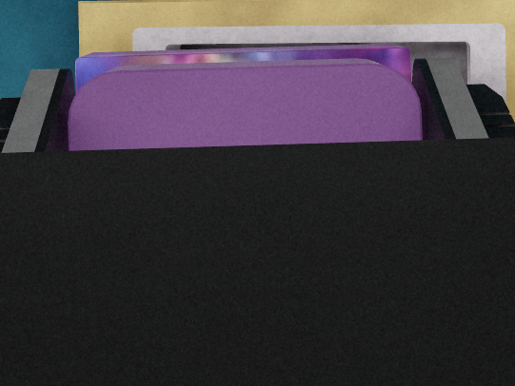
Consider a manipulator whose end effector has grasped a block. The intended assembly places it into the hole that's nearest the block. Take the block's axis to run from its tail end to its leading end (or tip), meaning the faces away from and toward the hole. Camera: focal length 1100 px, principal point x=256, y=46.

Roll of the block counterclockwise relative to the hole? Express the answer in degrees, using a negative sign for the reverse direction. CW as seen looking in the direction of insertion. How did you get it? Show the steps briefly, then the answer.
Across its leading end, its midline runs from x=90, y=130 to x=399, y=120
Matched to the hole, that would run from x=90, y=127 to x=399, y=123
So it's rolled about 1° counterclockwise
Answer: 1

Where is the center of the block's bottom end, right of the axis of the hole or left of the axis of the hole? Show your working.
Leading end at x=244, y=125, hole at x=315, y=121
Gap along the axis ≈ 7.6 mm
Pushed straight in, it lands at x=250, y=122
Its miss has a component of 65.0 px left
Scale that way ≈ 4.81 px/mm
Offset = 65.0 / 4.81 = 13.5 mm
Answer: left

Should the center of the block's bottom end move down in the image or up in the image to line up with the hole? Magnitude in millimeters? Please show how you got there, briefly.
Leading end at x=244, y=125, hole at x=315, y=121
Gap along the axis ≈ 7.6 mm
Pushed straight in, it lands at x=250, y=122
Its miss has a component of 1.7 px down in the image
Scale that way ≈ 4.83 px/mm
Offset = 1.7 / 4.83 = 0.4 mm
Answer: 0.4 mm up

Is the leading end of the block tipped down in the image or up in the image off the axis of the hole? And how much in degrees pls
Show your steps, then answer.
Leading end at x=244, y=125
30 mm back along its center line: x=245, y=143
If it were straight, that would be at x=218, y=142
The difference has a component of 0.9 px down in the image
At about 5.75 px/mm, that's 0.9 / 5.75 = 0.2 mm
Its tail end leans asin(0.2 / 30) = 0° that way
Answer: 0 deg

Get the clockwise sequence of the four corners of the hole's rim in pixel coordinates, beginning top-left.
x=164, y=44, x=470, y=41, x=472, y=201, x=166, y=197

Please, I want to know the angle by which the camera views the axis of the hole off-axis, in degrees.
7

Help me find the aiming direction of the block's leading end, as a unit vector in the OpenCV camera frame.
[-0.01, -0.03, 1.00]

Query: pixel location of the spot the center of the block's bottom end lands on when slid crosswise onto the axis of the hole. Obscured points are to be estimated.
x=312, y=124
